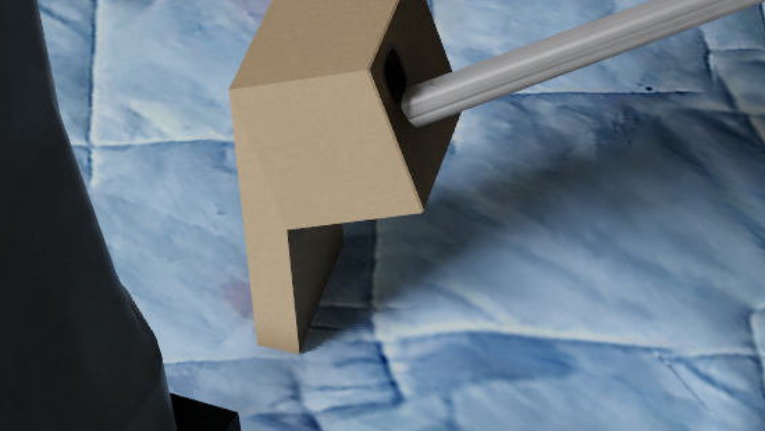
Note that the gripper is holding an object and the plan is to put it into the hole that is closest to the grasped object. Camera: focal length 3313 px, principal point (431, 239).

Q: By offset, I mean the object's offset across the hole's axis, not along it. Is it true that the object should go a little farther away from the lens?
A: No
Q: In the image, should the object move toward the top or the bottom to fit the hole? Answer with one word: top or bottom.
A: top
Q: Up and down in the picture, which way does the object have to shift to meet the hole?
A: Up
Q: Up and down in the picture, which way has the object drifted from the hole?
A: Down
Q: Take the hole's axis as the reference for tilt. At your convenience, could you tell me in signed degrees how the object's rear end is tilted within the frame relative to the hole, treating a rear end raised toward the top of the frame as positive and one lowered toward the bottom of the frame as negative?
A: +11°
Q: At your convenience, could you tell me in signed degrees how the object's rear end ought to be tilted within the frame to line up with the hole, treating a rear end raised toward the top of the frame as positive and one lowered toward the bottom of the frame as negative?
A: -11°
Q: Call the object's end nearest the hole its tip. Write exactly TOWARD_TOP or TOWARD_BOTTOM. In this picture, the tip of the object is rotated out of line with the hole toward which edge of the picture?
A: TOWARD_BOTTOM
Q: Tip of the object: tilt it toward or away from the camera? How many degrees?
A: Toward, 4°
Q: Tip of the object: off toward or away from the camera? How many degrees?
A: Away, 4°
